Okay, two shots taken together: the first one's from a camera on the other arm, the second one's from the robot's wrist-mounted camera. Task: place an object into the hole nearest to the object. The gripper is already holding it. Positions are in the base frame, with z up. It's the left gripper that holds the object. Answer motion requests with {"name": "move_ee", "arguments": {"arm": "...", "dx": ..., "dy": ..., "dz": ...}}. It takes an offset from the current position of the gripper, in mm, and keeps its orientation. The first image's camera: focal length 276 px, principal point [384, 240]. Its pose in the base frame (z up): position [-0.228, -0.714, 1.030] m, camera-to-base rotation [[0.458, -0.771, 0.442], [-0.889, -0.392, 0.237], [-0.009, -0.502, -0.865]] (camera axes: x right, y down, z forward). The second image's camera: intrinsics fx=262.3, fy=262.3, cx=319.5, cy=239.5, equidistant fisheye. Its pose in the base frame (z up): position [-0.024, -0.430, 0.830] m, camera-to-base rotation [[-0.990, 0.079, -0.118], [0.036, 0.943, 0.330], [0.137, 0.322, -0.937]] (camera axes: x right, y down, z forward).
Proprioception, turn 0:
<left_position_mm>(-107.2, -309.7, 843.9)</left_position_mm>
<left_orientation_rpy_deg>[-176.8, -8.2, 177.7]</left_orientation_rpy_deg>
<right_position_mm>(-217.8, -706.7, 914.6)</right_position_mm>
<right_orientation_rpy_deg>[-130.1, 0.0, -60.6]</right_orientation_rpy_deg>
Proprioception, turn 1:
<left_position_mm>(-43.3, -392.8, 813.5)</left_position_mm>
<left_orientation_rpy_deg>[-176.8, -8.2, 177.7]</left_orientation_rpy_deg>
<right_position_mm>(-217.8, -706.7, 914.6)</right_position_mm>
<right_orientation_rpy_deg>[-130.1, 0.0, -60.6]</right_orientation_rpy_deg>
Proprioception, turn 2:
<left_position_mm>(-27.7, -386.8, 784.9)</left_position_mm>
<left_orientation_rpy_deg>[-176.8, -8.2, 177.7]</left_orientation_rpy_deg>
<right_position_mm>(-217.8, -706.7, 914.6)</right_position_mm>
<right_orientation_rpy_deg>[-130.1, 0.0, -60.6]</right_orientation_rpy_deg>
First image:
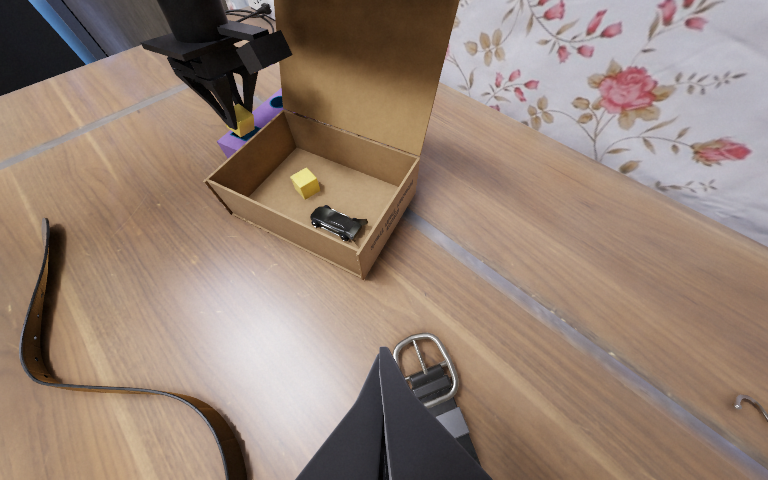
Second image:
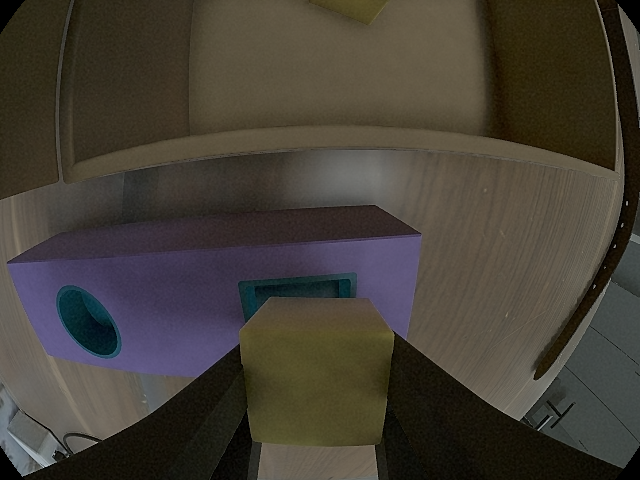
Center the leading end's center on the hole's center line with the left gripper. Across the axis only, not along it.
{"name": "move_ee", "arguments": {"arm": "left", "dx": 4.0, "dy": -0.3, "dz": 0.0}}

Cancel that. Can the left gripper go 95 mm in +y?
{"name": "move_ee", "arguments": {"arm": "left", "dx": 0.0, "dy": 95.0, "dz": 0.0}}
